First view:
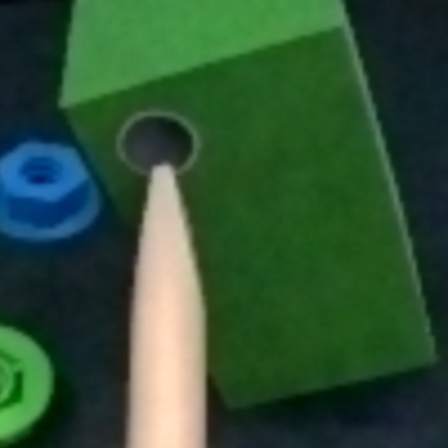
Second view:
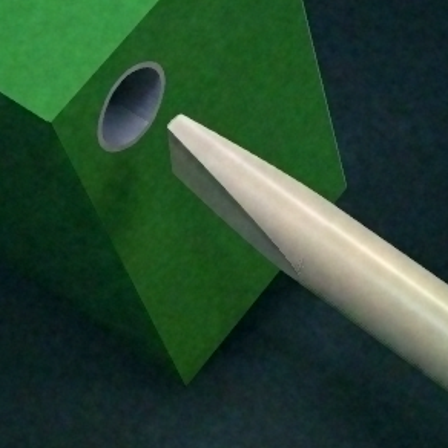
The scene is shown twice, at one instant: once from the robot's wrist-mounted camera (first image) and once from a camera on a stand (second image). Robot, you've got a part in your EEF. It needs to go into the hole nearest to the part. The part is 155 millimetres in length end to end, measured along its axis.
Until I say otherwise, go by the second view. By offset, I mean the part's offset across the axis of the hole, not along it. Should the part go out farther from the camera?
No

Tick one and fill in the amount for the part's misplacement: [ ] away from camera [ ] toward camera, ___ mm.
Away from camera, 5 mm

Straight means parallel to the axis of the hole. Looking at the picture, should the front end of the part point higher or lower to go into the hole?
lower

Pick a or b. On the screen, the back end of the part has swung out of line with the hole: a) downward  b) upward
a

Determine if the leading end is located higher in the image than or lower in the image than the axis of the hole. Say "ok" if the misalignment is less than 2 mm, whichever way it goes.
ok

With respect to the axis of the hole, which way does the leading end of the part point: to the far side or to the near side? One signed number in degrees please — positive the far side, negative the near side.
-4

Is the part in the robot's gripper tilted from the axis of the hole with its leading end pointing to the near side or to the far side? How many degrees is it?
near side, 4°
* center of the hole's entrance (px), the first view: (158, 145)
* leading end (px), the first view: (170, 187)
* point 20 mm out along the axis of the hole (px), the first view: (157, 217)
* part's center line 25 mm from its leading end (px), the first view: (168, 294)
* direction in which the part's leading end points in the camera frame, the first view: [0.01, -0.83, 0.55]
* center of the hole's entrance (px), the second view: (131, 107)
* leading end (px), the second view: (174, 142)
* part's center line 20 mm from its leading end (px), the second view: (275, 214)
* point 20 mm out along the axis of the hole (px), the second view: (233, 168)
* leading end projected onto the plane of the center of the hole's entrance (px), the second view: (141, 122)
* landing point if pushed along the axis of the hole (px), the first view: (170, 163)

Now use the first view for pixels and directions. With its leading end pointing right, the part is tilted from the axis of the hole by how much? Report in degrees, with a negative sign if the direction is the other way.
1

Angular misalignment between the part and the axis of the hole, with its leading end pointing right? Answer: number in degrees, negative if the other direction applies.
1

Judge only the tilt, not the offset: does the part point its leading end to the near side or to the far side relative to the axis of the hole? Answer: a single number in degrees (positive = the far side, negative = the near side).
-5

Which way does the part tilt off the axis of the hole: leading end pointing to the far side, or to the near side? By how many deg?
near side, 5°
